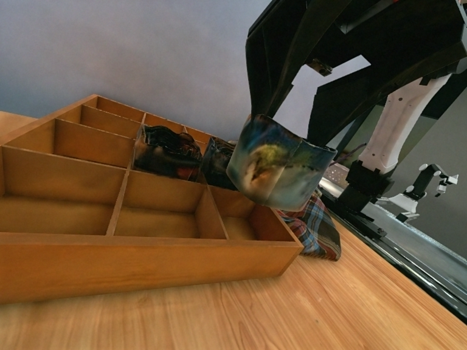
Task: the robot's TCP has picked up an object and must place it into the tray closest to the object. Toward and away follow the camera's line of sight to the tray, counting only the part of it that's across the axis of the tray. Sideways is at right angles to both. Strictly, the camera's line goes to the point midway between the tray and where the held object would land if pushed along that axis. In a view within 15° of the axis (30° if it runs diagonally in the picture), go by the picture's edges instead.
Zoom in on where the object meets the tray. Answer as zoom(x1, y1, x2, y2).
zoom(160, 90, 350, 280)
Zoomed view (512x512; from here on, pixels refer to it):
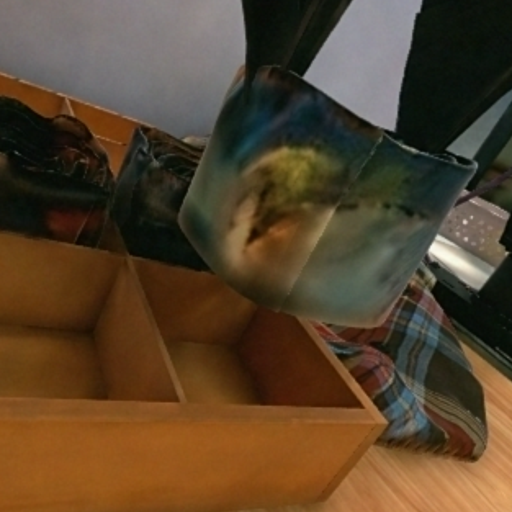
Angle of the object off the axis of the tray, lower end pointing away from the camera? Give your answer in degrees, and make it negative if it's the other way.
-1.8
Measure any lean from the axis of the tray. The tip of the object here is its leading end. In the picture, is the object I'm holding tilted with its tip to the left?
No
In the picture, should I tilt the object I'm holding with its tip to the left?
Yes
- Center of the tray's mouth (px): (240, 329)
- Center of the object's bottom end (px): (277, 263)
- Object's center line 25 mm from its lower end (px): (305, 207)
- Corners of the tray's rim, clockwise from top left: (130, 257), (270, 285), (365, 410), (188, 404)
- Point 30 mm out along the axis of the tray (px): (274, 271)
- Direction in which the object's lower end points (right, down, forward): [-0.38, 0.87, 0.32]
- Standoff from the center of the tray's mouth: 33.6 mm
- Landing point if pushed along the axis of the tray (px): (239, 328)
